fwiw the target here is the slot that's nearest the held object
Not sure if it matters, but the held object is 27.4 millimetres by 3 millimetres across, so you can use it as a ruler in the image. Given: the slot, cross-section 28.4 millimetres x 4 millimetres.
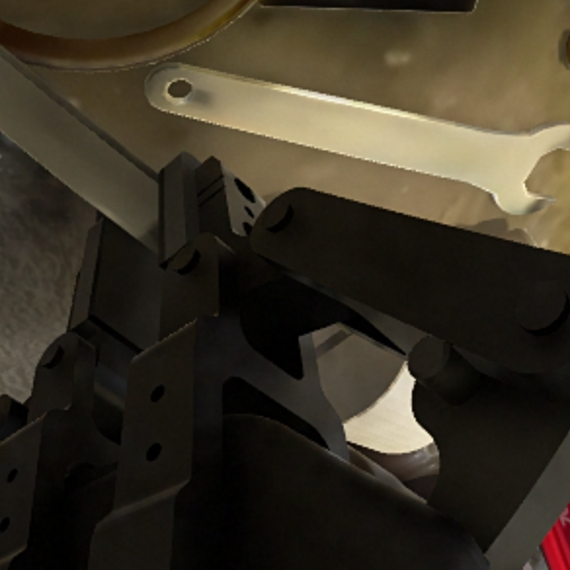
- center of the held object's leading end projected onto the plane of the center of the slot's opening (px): (342, 349)
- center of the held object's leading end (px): (328, 342)
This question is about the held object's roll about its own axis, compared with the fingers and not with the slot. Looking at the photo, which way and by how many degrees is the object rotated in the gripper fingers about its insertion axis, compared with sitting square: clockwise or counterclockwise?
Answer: clockwise, 6°
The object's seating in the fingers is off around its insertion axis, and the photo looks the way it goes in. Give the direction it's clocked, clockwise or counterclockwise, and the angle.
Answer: clockwise, 6°
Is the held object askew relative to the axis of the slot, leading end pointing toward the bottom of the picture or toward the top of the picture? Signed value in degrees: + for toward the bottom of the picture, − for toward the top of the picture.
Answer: 5
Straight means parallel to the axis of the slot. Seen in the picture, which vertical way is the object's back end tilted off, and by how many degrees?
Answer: Up, 5°
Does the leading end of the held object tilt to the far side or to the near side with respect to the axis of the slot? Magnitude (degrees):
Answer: 0°
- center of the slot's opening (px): (337, 338)
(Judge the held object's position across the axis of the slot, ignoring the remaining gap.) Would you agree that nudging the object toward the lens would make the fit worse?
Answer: Yes
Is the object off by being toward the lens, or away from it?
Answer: Toward the lens, 4.0 mm.
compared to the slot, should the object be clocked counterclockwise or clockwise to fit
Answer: counterclockwise
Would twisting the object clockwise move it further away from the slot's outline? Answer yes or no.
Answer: Yes
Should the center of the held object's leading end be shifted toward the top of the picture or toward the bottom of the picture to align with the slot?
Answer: up
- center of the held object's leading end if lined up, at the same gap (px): (323, 331)
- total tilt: 5°
